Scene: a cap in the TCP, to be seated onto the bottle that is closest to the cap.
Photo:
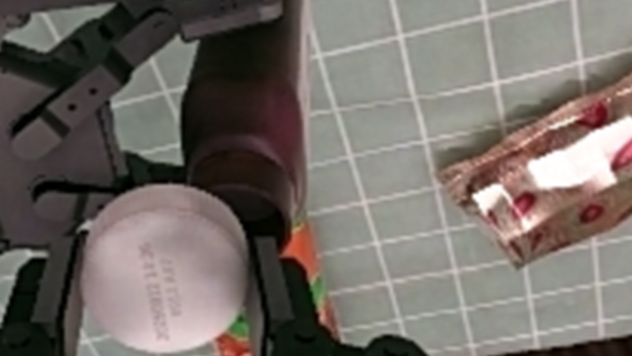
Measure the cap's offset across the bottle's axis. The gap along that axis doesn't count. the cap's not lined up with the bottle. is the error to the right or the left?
to the left
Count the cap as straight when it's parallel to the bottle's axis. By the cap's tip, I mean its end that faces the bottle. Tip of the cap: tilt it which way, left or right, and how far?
6° to the right
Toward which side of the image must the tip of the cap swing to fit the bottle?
Right
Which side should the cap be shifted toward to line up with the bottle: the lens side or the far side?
the far side
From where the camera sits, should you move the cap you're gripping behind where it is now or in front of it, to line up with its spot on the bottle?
Behind
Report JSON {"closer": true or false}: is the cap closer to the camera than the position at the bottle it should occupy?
{"closer": true}
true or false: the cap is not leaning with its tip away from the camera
false
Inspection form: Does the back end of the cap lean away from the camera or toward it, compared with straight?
The back end leans 12° toward the camera.
